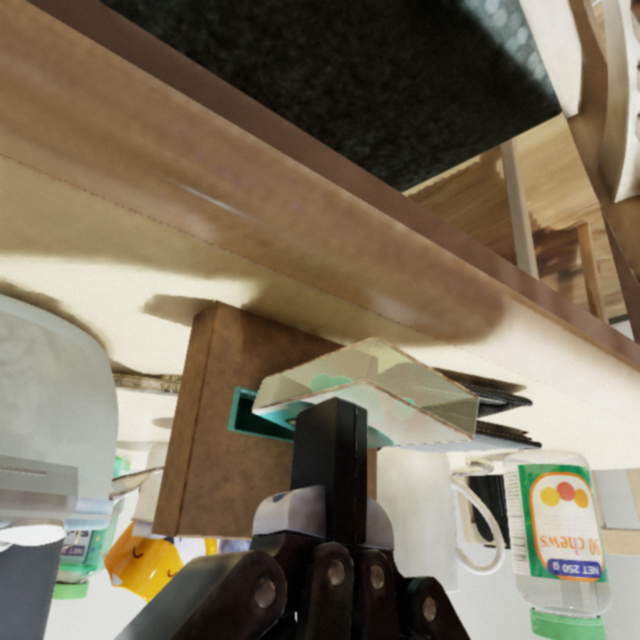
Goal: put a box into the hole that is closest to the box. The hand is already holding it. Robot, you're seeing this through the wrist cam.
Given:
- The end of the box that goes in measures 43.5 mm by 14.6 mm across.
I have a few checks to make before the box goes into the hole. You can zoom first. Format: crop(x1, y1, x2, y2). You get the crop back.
crop(130, 230, 520, 620)
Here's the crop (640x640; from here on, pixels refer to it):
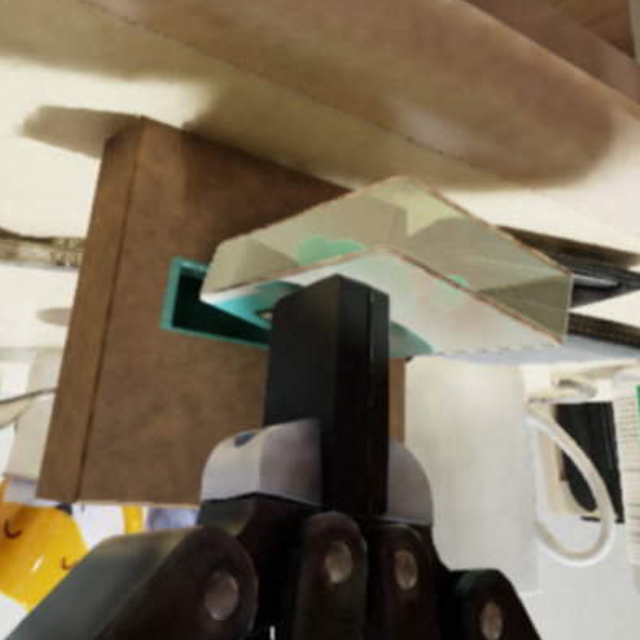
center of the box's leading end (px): (281, 303)
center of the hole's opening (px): (254, 310)
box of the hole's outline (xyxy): [170, 261, 325, 355]
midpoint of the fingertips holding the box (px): (331, 291)
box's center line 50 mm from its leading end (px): (414, 274)
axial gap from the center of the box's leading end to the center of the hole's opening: 5 mm
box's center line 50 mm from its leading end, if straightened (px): (432, 268)
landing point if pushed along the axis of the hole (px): (269, 306)

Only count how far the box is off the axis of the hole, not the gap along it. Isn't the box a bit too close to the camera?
No

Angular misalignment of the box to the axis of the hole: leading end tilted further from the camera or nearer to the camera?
further

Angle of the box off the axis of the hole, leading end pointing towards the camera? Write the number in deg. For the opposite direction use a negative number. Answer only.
-6

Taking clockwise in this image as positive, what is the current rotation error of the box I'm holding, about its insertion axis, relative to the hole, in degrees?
+12°

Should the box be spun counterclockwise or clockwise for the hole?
Counterclockwise

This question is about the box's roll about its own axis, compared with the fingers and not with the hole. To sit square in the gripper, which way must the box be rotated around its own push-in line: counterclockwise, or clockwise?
It must be rotated counterclockwise, by 7 degrees.

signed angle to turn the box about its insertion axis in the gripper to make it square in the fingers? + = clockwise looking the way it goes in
-7°
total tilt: 6°
